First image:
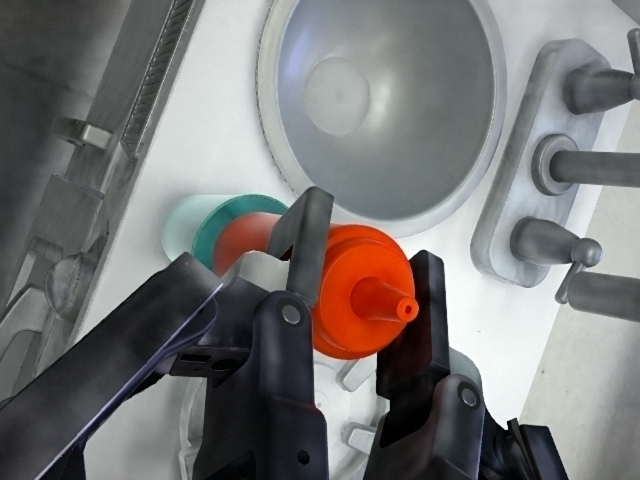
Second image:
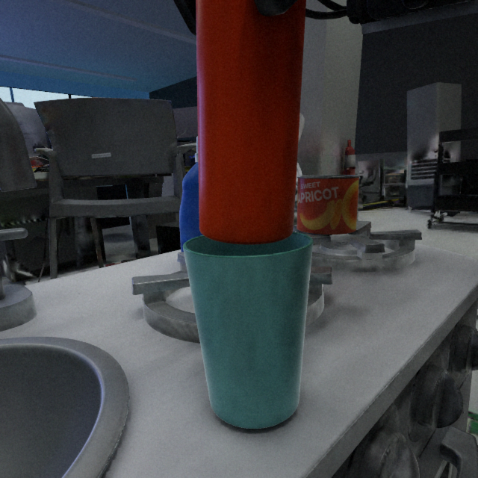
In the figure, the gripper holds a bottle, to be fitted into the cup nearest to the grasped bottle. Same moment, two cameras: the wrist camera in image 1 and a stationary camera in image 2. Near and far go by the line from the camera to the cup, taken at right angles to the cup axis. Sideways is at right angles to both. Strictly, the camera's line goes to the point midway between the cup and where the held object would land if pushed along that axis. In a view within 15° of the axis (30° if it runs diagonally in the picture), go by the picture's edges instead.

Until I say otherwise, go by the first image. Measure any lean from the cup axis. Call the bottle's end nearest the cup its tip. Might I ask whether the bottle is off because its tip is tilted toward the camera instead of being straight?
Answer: No
